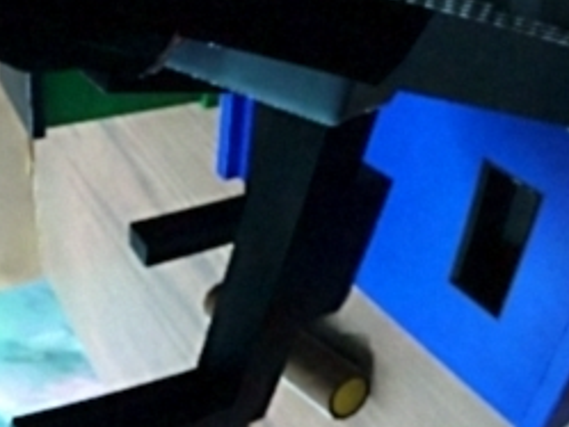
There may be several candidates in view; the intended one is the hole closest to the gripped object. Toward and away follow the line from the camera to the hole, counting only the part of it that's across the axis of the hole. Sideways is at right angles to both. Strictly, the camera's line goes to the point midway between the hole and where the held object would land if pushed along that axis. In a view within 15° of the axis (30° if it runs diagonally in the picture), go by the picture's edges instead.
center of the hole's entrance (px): (492, 242)
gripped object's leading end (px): (352, 230)
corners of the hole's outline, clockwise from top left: (486, 165), (537, 197), (496, 314), (453, 280)
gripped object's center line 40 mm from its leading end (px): (72, 287)
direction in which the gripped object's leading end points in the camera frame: [0.73, 0.02, 0.68]
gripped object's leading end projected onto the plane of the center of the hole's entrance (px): (472, 186)

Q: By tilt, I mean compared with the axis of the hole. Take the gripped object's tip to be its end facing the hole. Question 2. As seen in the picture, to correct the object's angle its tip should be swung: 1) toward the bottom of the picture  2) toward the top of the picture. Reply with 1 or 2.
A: 2

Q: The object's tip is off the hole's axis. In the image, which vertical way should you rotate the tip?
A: Up

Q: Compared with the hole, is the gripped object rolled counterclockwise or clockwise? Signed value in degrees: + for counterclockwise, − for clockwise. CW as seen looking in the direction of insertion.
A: 0

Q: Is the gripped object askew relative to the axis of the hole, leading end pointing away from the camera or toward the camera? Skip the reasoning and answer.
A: away

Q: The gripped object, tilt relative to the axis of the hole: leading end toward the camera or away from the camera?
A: away
